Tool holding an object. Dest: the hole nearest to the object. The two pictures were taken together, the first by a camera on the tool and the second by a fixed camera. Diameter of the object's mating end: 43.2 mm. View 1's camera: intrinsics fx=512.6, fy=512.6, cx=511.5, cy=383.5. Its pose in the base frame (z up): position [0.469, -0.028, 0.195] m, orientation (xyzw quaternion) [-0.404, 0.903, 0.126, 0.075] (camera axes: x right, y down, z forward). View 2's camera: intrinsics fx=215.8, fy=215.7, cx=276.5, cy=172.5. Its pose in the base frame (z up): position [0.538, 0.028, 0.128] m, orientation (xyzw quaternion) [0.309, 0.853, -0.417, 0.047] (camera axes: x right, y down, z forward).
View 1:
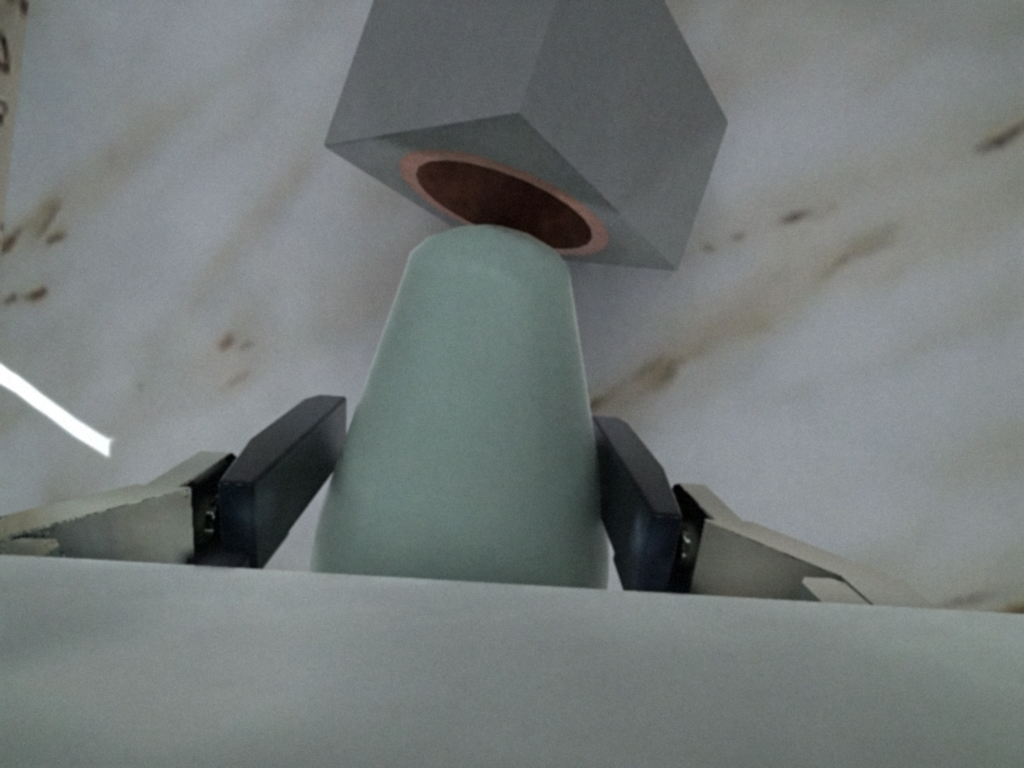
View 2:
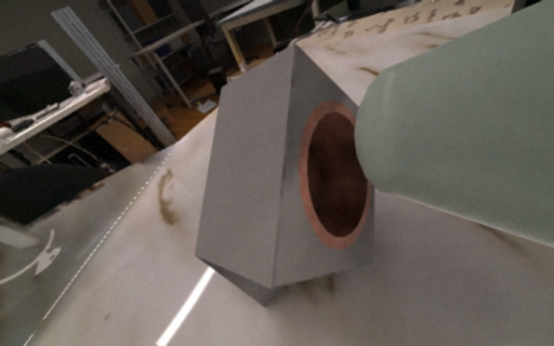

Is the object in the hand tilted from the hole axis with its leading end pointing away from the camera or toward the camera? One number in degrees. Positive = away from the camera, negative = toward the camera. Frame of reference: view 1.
-13.3

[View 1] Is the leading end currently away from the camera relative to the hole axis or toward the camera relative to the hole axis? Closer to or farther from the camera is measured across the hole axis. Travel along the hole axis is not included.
toward

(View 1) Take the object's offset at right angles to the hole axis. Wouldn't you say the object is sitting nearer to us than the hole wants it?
Yes

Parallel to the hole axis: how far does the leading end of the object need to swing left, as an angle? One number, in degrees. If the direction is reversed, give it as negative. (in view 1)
-13.6

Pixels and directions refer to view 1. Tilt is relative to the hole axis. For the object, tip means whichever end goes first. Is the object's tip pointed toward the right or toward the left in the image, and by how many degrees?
Toward the left, 13.6°
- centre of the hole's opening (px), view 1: x=504, y=210
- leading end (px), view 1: x=495, y=225
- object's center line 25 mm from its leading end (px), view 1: x=483, y=340
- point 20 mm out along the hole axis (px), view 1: x=477, y=289
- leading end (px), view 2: x=354, y=134
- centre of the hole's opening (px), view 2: x=343, y=173
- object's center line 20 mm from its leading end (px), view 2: x=433, y=130
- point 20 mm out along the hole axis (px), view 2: x=407, y=170
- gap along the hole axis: 8 mm
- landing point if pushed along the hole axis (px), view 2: x=331, y=138
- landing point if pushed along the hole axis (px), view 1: x=507, y=189
